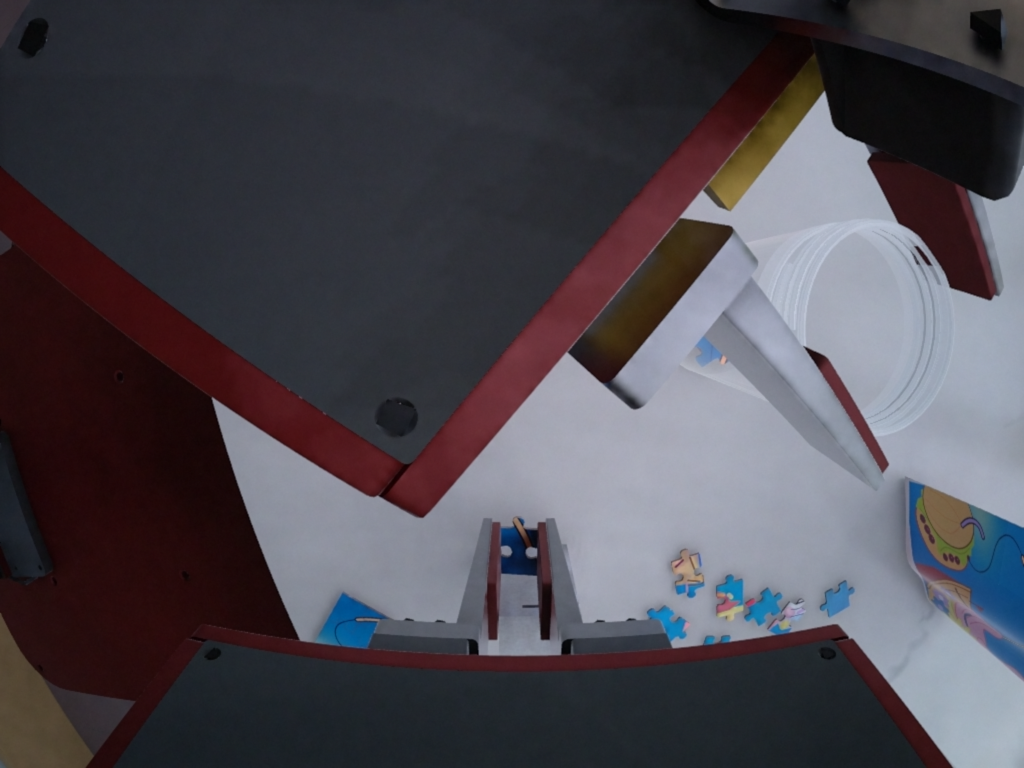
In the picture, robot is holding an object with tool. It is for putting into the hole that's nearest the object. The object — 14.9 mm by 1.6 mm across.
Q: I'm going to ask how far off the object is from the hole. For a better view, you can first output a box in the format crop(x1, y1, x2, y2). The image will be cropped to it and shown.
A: crop(440, 480, 590, 630)
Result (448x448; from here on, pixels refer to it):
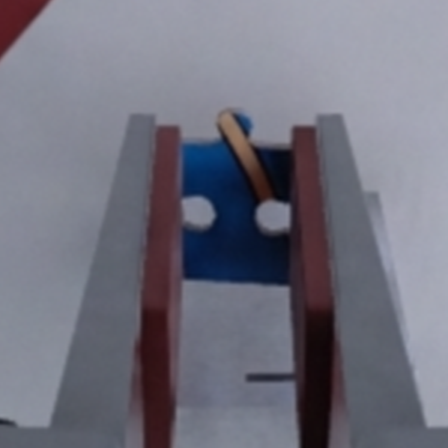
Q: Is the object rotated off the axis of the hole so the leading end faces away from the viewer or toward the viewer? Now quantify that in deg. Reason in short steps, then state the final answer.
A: Leading end at (235, 280)
20 mm back along its center line: (235, 144)
If it were straight, that would be at (233, 141)
The difference has a component of 3.0 px toward the viewer
At about 3.34 px/mm, that's 3.0 / 3.34 = 0.9 mm
Its rear end leans asin(0.9 / 20) = 3° that way, so its leading end points away from the viewer
Final answer: 3° away
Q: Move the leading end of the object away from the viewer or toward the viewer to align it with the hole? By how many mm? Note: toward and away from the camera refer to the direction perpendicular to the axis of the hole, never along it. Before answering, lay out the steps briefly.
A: Leading end at (235, 280), hole at (307, 376)
Gap along the axis ≈ 9.8 mm
Pushed straight in, it lands at (236, 344)
Its miss has a component of 32.4 px away from the viewer
Scale that way ≈ 4.07 px/mm
Offset = 32.4 / 4.07 = 8.0 mm
Final answer: 8.0 mm toward
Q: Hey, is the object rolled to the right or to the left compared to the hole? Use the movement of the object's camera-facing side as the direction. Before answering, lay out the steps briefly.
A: Across its leading end, its midline runs from (178, 277) to (293, 284)
Matched to the hole, that would run from (177, 281) to (293, 280)
So it's rolled about 8° to the left
Final answer: Left
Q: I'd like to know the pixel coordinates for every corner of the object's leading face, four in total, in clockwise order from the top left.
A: (178, 274), (294, 281), (293, 287), (177, 280)
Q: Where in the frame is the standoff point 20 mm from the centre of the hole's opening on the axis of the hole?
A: (308, 240)
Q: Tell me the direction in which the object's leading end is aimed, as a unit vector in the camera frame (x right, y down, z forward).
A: [0.01, 0.98, 0.20]
